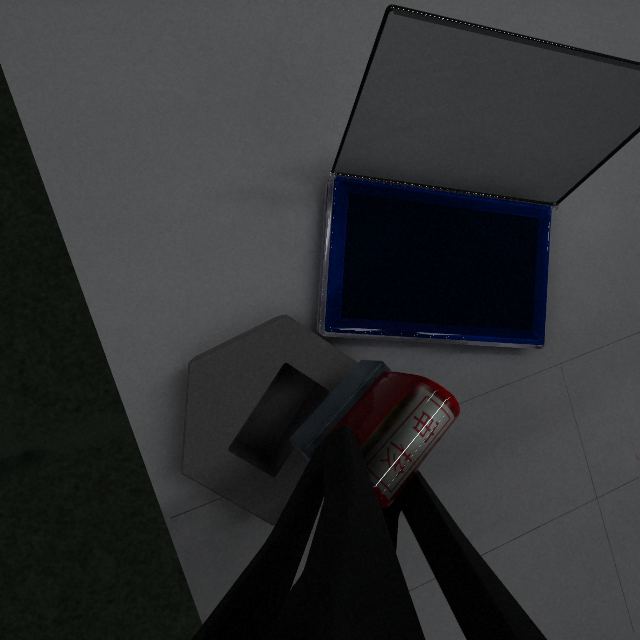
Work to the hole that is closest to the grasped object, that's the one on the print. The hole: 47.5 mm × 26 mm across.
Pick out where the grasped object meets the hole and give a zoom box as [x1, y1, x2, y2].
[160, 290, 470, 600]
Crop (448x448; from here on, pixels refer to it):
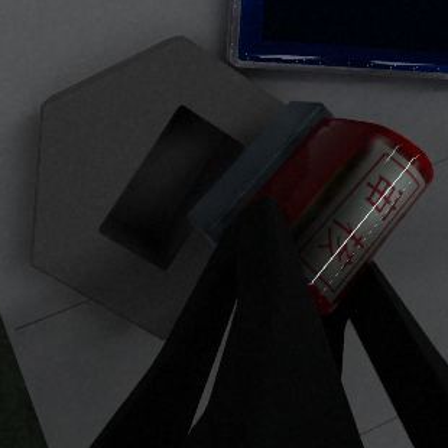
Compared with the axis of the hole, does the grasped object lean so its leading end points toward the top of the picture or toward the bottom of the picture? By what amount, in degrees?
Down, 3 degrees
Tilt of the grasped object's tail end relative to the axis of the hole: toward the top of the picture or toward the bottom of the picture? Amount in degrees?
Up, 3 degrees
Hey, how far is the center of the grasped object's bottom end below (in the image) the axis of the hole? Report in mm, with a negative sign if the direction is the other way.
-6.3
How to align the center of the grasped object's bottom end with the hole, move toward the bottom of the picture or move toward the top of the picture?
Down
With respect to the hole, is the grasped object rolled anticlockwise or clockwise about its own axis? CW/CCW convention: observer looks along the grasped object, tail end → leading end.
Clockwise
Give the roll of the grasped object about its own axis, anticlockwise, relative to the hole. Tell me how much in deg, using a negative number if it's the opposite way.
-13
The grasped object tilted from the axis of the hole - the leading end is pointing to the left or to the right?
Left
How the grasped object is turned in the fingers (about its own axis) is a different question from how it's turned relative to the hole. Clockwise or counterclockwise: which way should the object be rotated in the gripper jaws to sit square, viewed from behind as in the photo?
Counterclockwise
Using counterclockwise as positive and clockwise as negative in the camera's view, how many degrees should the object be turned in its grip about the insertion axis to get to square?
+13°
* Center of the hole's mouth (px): (173,187)
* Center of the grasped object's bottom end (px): (267,184)
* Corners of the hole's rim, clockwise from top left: (180,103), (245,146), (165,272), (96,231)
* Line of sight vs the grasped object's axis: 24 degrees
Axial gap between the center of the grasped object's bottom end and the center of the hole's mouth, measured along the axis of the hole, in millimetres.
Unclear from nearly end-on: about 13 to 34 mm. A side view would help.
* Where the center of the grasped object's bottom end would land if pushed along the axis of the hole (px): (244,165)
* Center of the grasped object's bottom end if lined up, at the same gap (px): (185,211)
